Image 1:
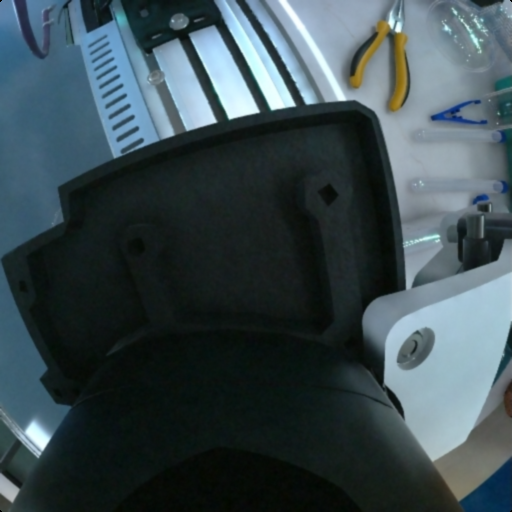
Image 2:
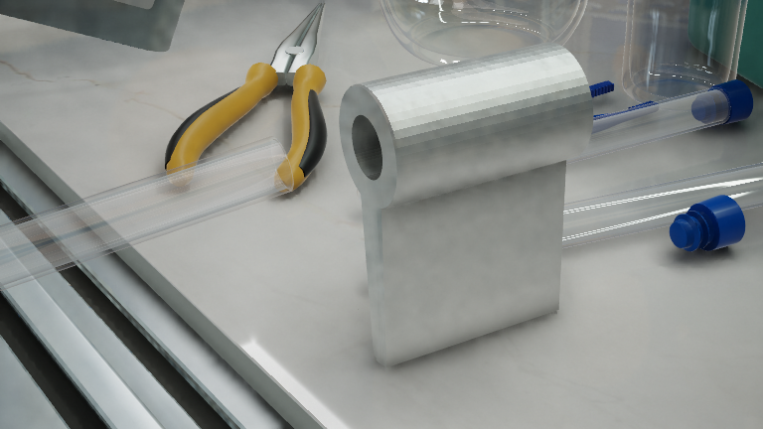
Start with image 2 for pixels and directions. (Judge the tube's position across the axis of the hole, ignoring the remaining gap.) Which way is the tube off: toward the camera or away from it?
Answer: Away from the camera, 5.2 mm.
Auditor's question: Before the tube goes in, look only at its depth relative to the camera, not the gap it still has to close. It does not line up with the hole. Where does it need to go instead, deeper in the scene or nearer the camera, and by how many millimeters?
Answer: Nearer the camera, 5.2 mm
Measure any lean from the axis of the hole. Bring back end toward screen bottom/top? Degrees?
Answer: Toward screen top, 5°
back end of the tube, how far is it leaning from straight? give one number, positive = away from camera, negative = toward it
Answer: +4°
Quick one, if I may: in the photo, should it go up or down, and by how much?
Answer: Down, 1.1 mm
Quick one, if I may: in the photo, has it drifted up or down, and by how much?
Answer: Up, 1.1 mm
